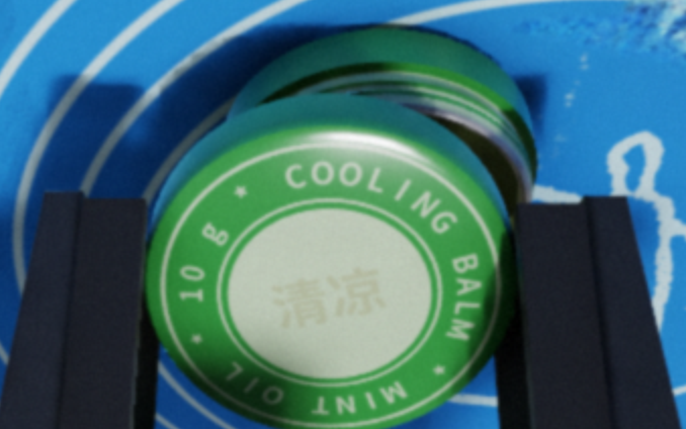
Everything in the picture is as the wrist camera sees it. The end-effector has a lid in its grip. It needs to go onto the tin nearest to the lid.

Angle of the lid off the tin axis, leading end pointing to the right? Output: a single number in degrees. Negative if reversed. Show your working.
Leading end at (326, 258)
10 mm back along its center line: (328, 301)
If it were straight, that would be at (327, 322)
The difference has a component of 1.8 px to the right
At about 8.24 px/mm, that's 1.8 / 8.24 = 0.2 mm
Its back end leans asin(0.2 / 10) = 1° that way, so its leading end points to the left
Answer: -1
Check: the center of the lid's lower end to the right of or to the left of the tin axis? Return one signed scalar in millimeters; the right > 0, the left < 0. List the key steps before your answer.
Leading end at (326, 258), tin at (378, 213)
Gap along the axis ≈ 10.9 mm
Pushed straight on, it lands at (325, 196)
Its miss has a component of 51.5 px to the left
Scale that way ≈ 7.4 px/mm
Offset = 51.5 / 7.4 = 7.0 mm
Answer: -7.0
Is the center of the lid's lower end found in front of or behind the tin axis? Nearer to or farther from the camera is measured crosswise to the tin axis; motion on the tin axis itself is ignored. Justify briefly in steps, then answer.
Leading end at (326, 258), tin at (378, 213)
Gap along the axis ≈ 10.9 mm
Pushed straight on, it lands at (325, 196)
Its miss has a component of 19.1 px toward the viewer
Scale that way ≈ 4.86 px/mm
Offset = 19.1 / 4.86 = 3.9 mm
Answer: in front
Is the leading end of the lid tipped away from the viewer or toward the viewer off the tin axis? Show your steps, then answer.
If it were straight, the lid would be seen about 51° from end-on
It's seen about 31° from end-on
Its back end leans 51 - 31 = 20° toward the viewer, so its leading end points away from the viewer
Answer: away
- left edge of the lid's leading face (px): (149, 266)
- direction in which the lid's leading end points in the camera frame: [0.08, -0.47, 0.88]
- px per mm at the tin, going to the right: 7.4
